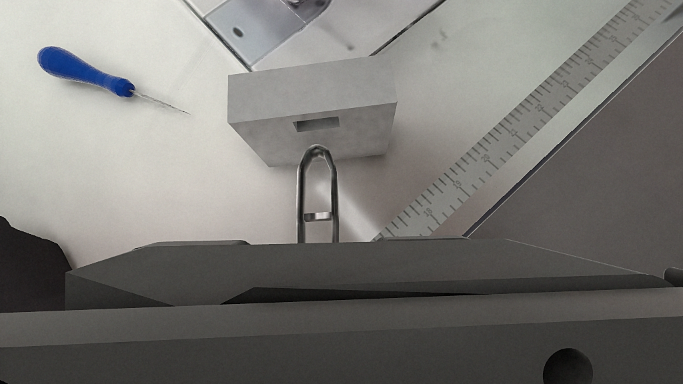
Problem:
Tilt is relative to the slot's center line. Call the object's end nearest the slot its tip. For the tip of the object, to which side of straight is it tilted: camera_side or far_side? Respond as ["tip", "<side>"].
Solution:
["tip", "far_side"]
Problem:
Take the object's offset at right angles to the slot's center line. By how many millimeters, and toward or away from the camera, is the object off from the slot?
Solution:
12.1 mm away from the camera.
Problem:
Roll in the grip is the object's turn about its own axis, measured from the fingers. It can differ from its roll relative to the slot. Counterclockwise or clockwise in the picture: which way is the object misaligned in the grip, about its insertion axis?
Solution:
counterclockwise
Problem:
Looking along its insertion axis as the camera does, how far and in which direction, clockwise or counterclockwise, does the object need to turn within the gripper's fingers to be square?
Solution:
It needs to turn 8.5° clockwise in the fingers.
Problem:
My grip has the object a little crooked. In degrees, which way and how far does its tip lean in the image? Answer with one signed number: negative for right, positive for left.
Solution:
-4.7°
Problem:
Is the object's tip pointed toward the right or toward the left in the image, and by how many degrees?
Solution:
Toward the right, 4.7°
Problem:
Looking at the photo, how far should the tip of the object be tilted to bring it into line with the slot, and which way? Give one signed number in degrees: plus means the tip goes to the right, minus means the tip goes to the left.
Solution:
-4.7°
